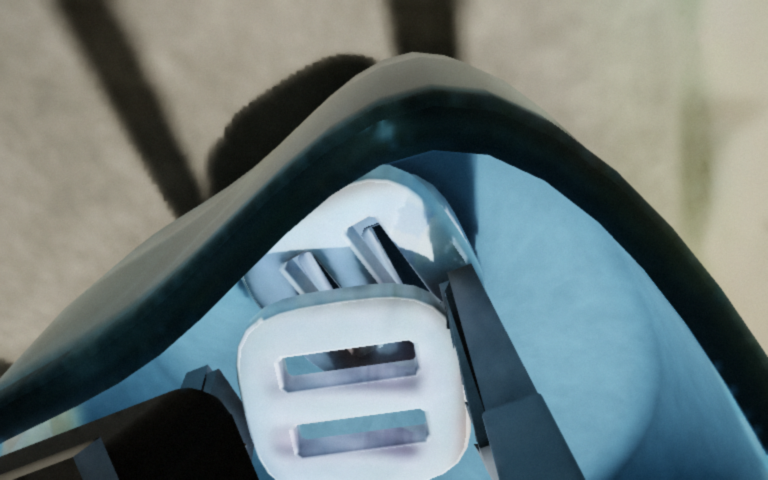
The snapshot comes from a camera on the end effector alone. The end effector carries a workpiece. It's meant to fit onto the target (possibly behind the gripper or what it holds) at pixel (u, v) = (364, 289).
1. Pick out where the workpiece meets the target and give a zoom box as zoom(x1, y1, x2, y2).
zoom(160, 10, 630, 480)
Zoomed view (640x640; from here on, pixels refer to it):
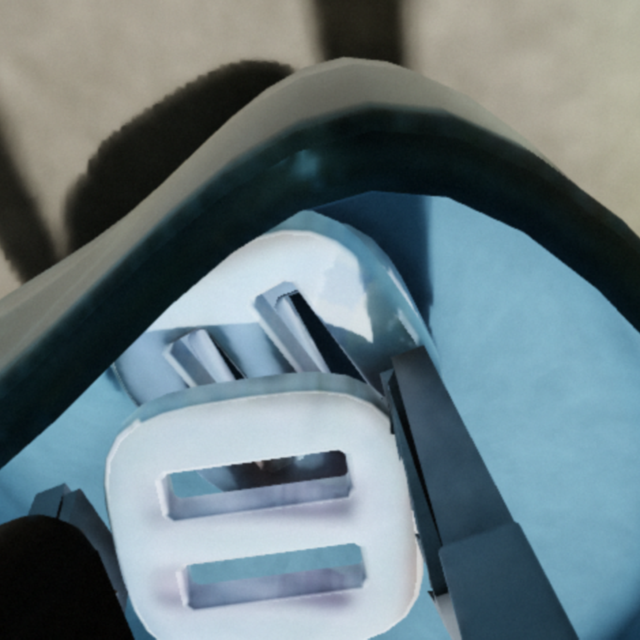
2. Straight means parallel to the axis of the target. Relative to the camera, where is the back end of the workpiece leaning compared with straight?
Toward the camera
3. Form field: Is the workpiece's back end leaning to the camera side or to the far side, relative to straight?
The back end leans 14° to the camera side.
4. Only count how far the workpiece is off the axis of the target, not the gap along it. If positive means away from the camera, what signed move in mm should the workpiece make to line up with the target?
-17 mm
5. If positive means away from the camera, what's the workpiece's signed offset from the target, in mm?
+17 mm
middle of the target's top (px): [278, 380]
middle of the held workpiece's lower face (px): [267, 509]
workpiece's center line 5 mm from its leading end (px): [265, 527]
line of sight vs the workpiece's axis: 29°
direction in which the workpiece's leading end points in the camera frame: [0.01, -0.29, 0.96]
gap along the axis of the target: 6 mm
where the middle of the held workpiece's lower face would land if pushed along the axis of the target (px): [270, 480]
